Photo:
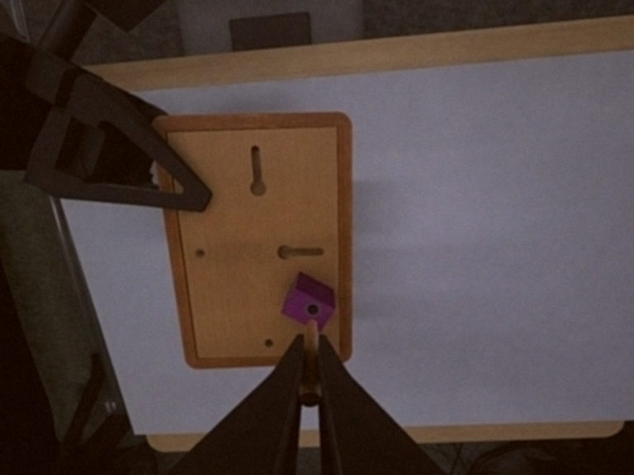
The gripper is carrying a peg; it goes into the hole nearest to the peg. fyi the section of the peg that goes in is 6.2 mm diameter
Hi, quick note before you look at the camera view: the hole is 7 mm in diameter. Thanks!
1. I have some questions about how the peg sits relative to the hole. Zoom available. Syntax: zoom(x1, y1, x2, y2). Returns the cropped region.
zoom(250, 280, 360, 390)
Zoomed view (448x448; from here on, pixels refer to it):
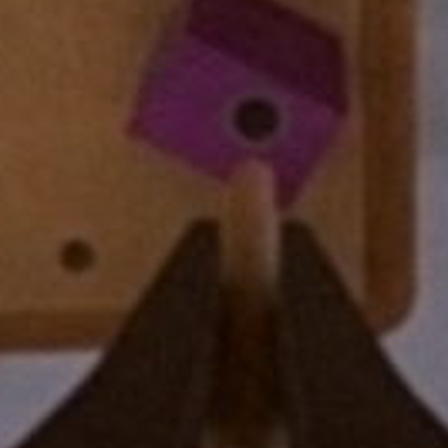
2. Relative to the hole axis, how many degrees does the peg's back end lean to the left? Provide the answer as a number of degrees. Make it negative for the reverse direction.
-2
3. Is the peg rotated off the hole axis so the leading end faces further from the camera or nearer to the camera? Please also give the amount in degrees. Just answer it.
5 degrees nearer
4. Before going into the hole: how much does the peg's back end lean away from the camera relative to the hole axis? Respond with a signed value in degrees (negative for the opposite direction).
5
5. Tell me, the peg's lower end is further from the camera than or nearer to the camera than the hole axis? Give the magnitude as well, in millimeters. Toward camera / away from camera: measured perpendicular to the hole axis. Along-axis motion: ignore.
2 mm nearer
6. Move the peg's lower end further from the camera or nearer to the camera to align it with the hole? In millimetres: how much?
2 mm further
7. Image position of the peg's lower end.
(252, 177)
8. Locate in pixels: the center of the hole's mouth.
(256, 119)
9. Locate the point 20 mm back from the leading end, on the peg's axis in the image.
(248, 301)
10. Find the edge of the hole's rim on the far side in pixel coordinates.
(254, 141)
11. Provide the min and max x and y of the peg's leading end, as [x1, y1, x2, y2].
[231, 159, 272, 194]
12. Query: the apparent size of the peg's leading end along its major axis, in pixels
41
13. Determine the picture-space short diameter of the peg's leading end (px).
34
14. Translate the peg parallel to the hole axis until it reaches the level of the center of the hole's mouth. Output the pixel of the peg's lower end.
(257, 106)
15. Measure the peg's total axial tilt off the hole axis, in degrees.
5
